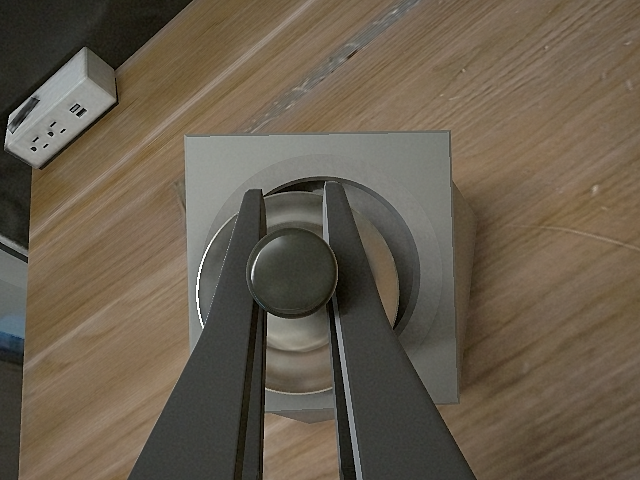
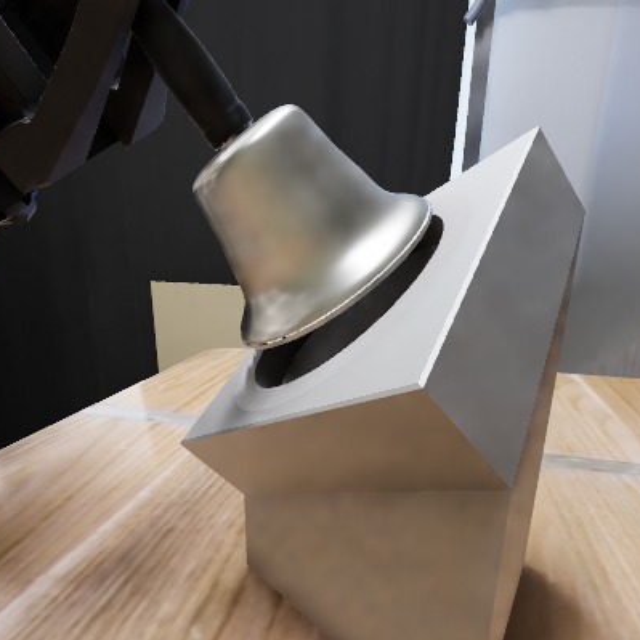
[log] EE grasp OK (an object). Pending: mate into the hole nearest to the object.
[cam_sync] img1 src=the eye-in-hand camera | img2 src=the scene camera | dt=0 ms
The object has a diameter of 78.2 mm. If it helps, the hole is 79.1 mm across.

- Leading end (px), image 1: (298, 290)
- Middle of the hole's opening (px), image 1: (323, 274)
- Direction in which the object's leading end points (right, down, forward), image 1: [-0.03, 0.12, 0.99]
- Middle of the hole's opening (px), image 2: (341, 297)
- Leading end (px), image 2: (332, 273)
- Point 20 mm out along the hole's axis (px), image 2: (300, 251)
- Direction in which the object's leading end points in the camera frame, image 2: [0.56, 0.69, 0.45]
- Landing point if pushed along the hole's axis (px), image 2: (342, 285)
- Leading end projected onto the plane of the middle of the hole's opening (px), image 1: (298, 289)
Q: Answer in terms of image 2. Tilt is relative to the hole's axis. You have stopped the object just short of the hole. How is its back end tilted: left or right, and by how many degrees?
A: Right, 5.1°
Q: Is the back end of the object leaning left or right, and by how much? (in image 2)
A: Right, 5.1°
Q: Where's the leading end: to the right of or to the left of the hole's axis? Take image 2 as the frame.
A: Right
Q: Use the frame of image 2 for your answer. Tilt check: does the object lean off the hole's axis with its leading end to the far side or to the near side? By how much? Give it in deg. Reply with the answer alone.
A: 3.2° to the far side
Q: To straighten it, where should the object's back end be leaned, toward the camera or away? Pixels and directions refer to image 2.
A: It should be leaned away from the camera.
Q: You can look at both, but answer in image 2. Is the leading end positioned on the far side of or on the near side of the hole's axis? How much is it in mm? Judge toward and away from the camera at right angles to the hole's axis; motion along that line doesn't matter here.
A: 11.1 mm to the far side
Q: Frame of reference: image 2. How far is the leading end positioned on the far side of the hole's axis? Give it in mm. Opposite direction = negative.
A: 11.1
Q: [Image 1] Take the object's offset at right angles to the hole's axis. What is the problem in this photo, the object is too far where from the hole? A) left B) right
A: A
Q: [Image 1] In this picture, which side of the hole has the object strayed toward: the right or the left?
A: It has strayed toward the left.
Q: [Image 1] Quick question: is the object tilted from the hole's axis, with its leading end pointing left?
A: No
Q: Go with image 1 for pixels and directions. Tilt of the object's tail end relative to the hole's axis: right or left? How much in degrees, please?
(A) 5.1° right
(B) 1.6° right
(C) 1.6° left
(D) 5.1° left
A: C
